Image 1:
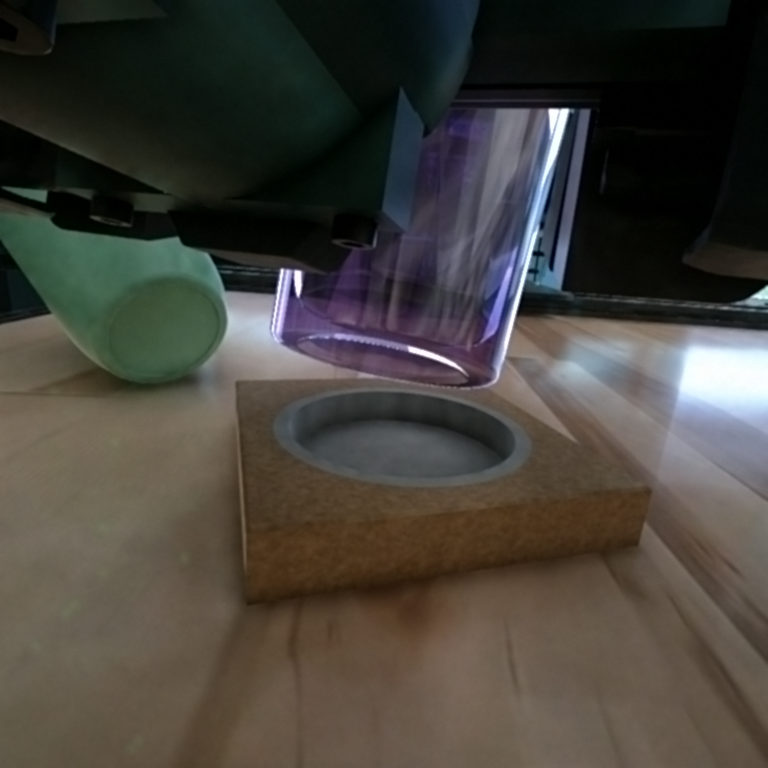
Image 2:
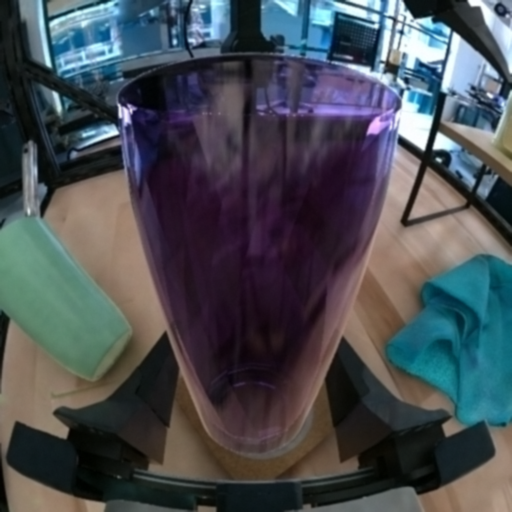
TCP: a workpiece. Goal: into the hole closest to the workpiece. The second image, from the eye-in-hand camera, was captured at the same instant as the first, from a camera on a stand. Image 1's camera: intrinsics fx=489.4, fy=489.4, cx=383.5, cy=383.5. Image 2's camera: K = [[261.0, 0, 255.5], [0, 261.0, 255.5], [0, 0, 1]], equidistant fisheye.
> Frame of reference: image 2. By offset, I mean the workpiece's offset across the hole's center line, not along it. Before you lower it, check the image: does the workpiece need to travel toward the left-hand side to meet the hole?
No

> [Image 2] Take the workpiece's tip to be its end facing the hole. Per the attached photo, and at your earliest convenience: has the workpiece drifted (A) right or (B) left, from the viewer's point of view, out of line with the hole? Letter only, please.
B

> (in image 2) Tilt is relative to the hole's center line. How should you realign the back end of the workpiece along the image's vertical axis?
Tilt it down

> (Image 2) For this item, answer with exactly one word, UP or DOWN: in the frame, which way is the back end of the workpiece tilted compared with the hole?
UP

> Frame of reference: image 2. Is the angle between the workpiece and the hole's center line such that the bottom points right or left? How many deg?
0°

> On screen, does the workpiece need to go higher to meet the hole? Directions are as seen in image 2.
Yes

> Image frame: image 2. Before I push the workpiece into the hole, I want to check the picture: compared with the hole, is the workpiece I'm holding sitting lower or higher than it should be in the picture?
lower

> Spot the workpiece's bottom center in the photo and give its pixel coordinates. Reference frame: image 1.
(382, 363)

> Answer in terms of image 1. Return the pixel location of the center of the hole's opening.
(401, 425)

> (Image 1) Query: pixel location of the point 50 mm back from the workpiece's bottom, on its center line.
(418, 193)

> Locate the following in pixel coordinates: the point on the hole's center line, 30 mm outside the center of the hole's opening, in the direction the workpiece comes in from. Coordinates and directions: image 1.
(410, 321)

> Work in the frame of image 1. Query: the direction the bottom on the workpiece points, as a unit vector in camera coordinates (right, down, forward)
[-0.20, 0.97, -0.13]

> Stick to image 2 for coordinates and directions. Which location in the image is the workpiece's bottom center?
(252, 410)

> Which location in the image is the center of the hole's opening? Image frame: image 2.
(260, 407)

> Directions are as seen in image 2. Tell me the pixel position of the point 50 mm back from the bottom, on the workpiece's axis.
(253, 354)

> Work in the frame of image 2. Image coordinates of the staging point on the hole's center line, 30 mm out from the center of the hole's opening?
(263, 400)

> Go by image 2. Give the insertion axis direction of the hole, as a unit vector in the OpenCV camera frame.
[-0.03, 0.66, 0.75]

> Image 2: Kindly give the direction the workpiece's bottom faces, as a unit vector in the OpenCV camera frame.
[-0.02, 0.92, 0.40]

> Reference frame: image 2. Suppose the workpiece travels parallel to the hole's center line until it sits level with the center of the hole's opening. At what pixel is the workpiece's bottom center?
(252, 414)

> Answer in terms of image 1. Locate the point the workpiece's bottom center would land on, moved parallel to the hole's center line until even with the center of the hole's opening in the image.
(378, 426)

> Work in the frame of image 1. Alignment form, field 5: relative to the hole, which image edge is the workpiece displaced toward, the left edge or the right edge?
Left edge

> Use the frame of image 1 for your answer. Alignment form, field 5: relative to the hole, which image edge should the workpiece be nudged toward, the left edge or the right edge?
Right edge
